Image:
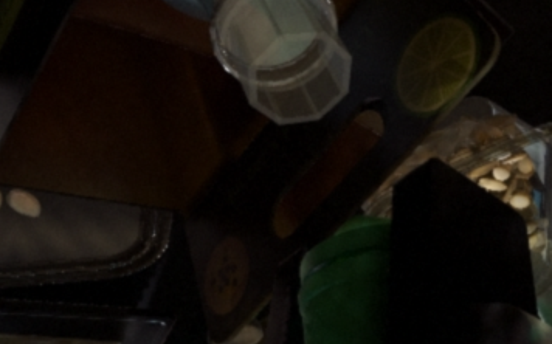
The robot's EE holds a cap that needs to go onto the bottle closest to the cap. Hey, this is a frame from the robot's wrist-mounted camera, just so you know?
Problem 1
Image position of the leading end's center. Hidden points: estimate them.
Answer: (379, 260)
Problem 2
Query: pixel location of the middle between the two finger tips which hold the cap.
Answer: (395, 238)
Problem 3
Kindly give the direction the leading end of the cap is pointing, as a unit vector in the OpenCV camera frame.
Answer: [-0.15, -0.87, 0.47]
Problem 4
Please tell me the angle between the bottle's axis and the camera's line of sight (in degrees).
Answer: 37.6
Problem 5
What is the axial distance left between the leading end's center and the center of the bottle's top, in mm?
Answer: 39
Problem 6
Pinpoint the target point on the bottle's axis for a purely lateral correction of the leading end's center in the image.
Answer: (376, 228)
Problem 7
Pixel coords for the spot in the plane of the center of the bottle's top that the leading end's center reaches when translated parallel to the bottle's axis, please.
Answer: (306, 113)
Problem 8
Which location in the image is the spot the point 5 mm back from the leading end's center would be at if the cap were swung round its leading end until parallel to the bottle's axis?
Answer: (391, 284)
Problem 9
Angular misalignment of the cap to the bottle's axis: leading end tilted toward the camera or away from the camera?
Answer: toward
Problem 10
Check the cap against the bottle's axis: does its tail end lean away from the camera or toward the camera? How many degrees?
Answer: 8.4 degrees away
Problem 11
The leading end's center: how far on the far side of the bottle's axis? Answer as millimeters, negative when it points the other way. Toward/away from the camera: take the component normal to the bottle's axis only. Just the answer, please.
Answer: 8
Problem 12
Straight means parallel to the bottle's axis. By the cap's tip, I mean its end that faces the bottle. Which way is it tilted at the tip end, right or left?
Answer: right
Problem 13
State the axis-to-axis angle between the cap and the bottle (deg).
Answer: 18.1
